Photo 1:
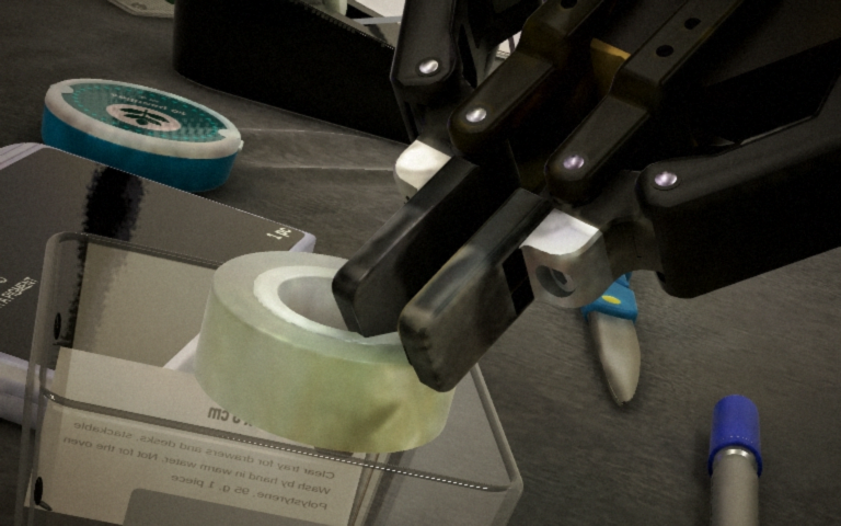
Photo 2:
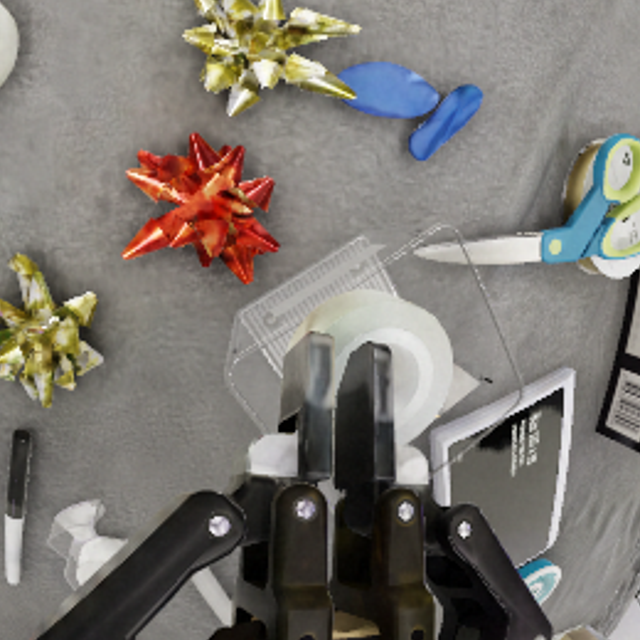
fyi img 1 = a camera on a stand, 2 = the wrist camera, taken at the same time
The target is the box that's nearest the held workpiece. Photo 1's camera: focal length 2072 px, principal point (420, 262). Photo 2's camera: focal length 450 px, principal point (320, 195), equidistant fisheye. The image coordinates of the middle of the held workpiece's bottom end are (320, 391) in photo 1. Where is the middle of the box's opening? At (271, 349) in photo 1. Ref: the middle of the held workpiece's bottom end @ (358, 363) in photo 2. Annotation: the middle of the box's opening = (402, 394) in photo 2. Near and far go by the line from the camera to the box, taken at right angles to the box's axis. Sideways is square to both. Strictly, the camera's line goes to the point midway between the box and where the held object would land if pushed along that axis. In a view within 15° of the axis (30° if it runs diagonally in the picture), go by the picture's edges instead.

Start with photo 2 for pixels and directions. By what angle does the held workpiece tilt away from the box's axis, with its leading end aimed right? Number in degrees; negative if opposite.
-2
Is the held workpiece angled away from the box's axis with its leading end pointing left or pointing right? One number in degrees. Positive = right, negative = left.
-2
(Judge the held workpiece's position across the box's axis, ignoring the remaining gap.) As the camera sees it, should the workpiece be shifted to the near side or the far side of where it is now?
the far side
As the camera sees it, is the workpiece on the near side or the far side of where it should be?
the near side
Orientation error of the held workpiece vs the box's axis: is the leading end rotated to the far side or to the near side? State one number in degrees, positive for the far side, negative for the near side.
2
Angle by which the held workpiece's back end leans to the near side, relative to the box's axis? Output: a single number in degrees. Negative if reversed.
2
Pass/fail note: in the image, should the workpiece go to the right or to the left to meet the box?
To the right
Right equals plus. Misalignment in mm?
-3 mm
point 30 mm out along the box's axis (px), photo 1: (306, 219)
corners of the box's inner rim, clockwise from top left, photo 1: (60, 228), (453, 314), (519, 490), (39, 393)
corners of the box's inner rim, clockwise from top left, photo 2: (223, 371), (451, 220), (526, 398), (352, 528)
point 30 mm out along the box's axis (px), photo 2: (442, 431)
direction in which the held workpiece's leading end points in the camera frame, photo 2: [-0.29, 0.02, 0.96]
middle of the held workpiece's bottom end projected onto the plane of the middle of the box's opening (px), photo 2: (355, 361)
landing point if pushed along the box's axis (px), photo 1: (317, 402)
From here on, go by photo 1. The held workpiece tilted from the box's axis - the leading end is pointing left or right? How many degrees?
right, 1°
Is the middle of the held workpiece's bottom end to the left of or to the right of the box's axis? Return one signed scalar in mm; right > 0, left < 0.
12
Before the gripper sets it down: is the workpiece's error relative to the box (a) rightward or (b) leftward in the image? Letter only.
a
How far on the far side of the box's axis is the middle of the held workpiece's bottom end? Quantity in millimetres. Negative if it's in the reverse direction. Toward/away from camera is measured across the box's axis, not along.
-22
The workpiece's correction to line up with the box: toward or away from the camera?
Away
